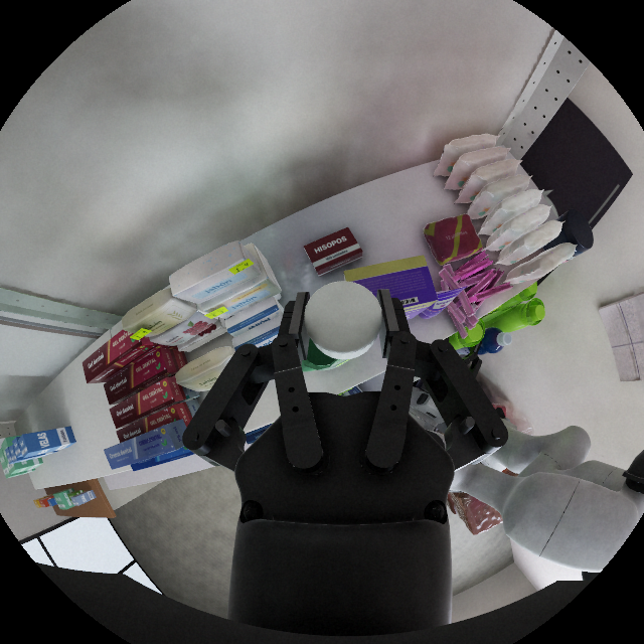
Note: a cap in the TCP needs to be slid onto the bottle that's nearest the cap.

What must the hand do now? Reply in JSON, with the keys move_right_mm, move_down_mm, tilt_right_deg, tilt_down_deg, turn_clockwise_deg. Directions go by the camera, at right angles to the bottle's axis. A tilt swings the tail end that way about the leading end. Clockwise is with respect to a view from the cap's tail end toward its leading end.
{"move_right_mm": -19.9, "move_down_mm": 10.2, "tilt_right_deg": 0, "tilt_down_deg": 5, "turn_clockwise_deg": 0}
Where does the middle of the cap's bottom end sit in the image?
[343, 328]
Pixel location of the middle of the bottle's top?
[318, 345]
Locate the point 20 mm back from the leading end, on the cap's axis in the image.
[343, 321]
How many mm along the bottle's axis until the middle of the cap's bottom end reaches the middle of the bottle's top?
Hard to tell when looking along the axis: probably 17 to 37 mm. A side view would help.
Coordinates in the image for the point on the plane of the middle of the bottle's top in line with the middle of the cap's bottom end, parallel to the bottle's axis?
[344, 331]
